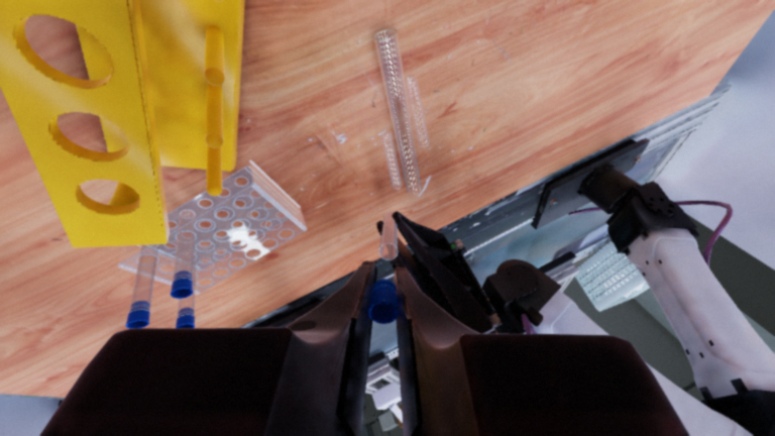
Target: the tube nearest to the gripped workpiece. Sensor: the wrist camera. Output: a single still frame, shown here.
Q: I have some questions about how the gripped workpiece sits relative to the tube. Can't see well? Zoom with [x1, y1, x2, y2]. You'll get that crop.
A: [330, 220, 440, 330]
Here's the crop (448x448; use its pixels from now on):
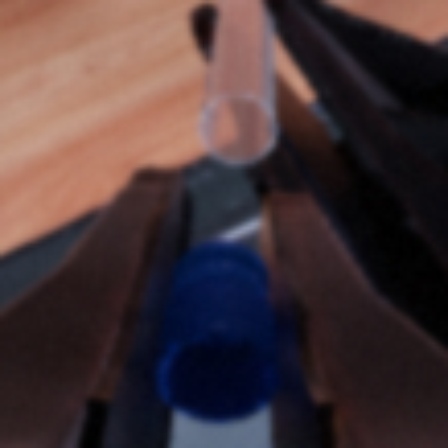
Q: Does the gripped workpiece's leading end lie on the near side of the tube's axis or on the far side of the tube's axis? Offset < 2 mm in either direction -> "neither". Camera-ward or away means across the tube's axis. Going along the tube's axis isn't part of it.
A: near side
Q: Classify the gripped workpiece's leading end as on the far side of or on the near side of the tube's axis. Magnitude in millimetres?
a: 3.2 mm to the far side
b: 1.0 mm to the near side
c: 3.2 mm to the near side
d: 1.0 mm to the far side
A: c
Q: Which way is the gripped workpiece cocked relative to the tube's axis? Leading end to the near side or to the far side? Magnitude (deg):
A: near side, 10°
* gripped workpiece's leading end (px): (221, 269)
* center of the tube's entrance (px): (237, 128)
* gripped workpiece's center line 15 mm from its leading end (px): (217, 367)
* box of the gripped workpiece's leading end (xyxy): [174, 232, 268, 305]
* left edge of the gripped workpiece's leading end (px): (174, 266)
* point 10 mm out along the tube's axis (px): (235, 156)
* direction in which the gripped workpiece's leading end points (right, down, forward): [0.02, -0.46, 0.89]
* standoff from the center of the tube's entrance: 46.9 mm
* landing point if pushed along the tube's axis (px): (233, 109)
